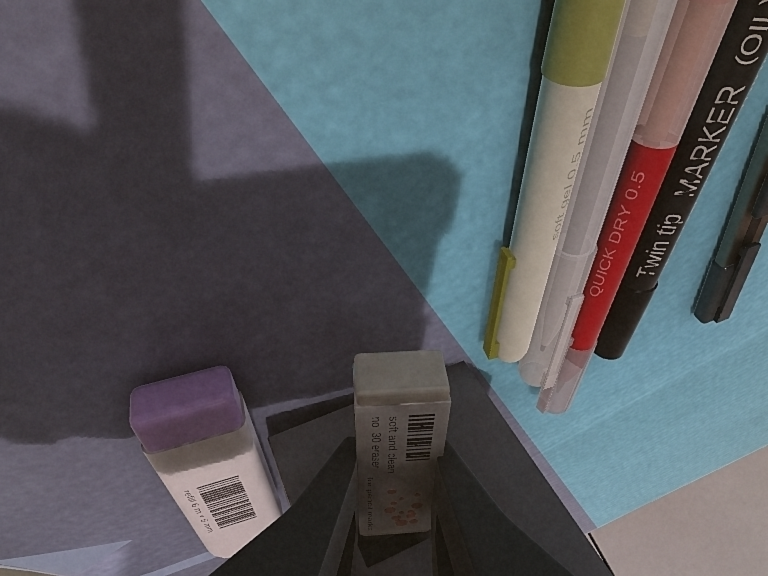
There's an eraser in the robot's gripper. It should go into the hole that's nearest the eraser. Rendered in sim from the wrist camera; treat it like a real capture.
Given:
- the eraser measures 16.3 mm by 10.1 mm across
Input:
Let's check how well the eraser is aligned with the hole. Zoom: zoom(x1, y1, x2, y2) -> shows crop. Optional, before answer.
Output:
zoom(230, 286, 520, 576)
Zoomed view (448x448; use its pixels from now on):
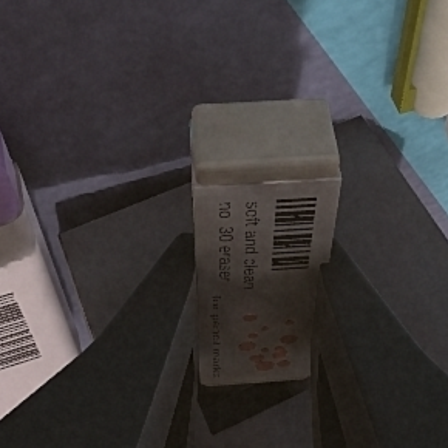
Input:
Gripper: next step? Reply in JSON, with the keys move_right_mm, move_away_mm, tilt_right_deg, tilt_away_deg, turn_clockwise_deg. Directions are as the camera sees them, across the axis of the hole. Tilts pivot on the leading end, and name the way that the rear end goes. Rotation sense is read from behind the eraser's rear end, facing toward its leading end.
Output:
{"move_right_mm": -0.2, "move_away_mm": 1.6, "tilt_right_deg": 0, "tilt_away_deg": -5, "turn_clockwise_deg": -20}
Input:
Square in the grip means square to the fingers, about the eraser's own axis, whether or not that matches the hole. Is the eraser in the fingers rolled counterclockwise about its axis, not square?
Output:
yes
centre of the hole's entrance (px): [251, 368]
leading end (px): [252, 353]
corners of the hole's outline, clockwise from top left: [178, 355], [286, 306], [325, 380], [211, 436]
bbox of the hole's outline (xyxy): [178, 306, 325, 436]
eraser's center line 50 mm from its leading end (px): [263, 135]
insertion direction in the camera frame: [0.00, 0.69, 0.72]
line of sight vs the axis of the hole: 20°
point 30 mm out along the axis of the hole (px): [253, 283]
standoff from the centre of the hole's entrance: 9.9 mm
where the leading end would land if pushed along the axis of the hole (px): [252, 378]
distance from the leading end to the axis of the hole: 1.6 mm
